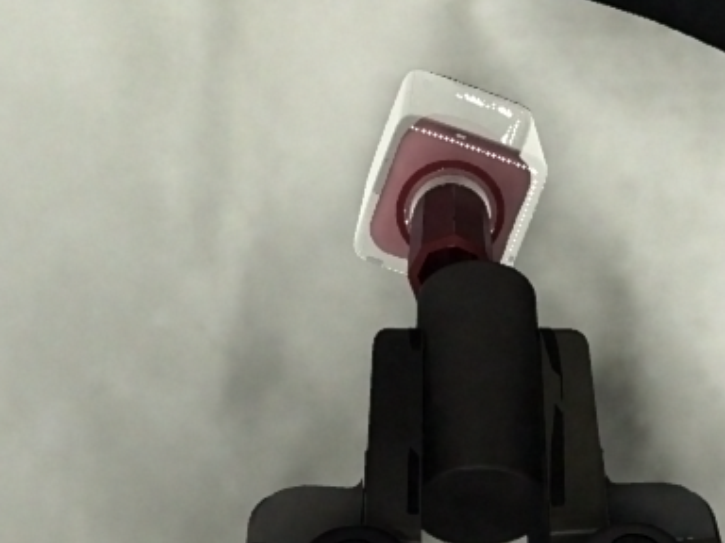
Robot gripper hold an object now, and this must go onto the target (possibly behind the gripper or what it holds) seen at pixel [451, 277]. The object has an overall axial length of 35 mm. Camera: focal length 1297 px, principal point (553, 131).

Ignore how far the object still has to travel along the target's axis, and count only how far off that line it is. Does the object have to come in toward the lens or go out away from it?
in
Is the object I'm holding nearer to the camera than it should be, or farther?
It's farther than it should be.
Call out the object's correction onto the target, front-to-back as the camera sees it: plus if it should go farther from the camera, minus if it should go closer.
-2.1 mm
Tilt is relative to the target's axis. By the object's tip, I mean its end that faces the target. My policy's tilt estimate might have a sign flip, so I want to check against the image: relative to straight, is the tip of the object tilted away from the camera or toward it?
The tip is tilted toward the camera.
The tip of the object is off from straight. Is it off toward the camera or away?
toward
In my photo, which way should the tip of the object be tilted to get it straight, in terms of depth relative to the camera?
Away from the camera
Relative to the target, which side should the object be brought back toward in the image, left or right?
Left
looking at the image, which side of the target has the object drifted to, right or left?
right
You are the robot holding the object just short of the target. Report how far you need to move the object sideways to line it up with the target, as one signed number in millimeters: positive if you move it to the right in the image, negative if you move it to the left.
-3.5 mm
